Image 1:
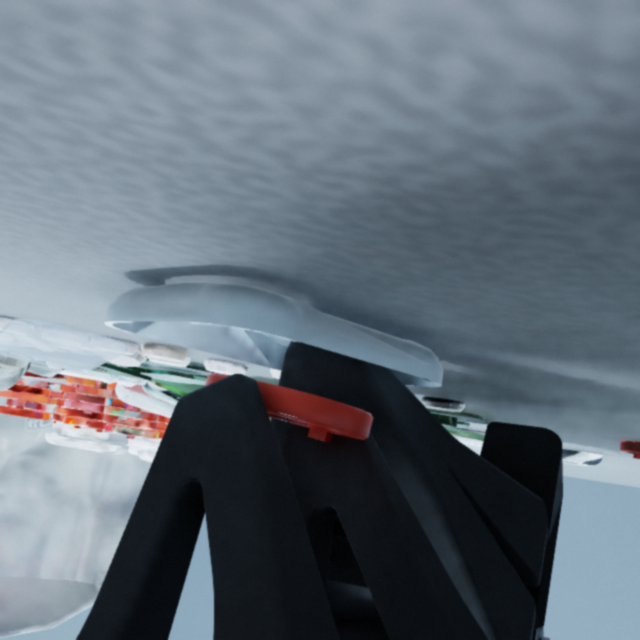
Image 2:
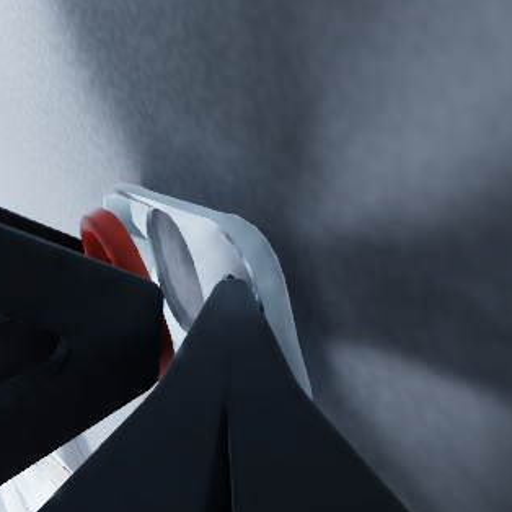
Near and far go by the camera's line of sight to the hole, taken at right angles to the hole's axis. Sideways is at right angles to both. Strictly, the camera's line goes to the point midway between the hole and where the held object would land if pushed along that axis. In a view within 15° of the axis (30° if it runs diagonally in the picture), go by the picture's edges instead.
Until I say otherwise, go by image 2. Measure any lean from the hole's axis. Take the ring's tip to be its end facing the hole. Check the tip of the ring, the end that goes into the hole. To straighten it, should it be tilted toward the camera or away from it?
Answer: Away from it
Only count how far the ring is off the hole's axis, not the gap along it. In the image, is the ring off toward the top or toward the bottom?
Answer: Top
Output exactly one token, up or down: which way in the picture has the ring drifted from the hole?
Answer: up
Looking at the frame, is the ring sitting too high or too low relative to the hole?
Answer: Too high
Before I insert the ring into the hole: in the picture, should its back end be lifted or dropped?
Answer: Lifted
